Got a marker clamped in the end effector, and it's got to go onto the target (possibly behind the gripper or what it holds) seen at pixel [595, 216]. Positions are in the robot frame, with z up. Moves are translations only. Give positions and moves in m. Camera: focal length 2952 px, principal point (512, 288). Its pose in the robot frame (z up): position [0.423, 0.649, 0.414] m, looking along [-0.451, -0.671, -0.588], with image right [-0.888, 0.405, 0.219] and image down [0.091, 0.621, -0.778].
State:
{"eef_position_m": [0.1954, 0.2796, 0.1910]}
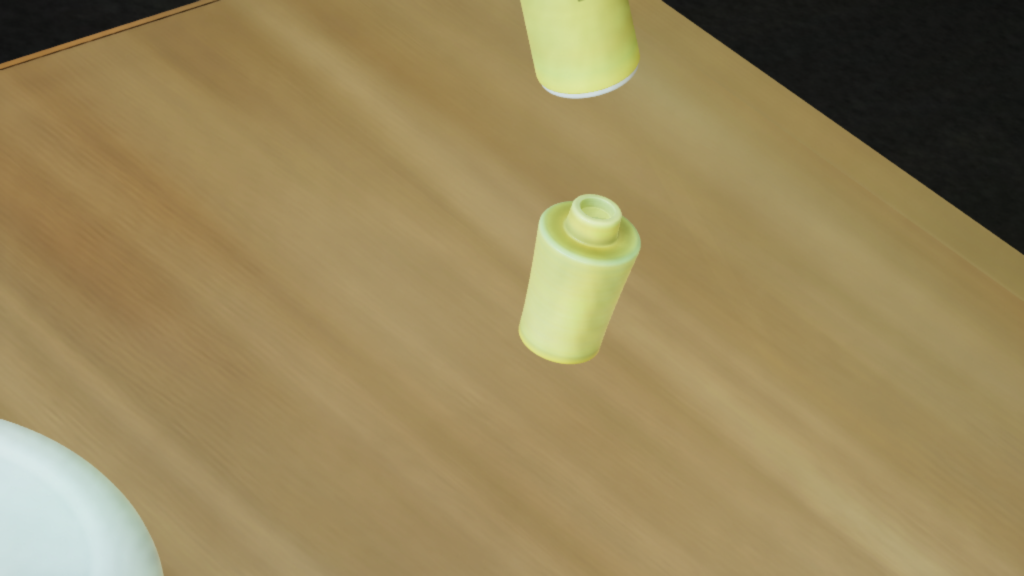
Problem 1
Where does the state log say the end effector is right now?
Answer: [0.1954, 0.2796, 0.1910]
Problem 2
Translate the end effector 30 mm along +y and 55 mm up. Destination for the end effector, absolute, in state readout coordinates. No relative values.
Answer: [0.1954, 0.3096, 0.2460]
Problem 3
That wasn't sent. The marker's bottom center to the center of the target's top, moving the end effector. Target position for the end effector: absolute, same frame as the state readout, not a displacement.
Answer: [0.1920, 0.2888, 0.1661]
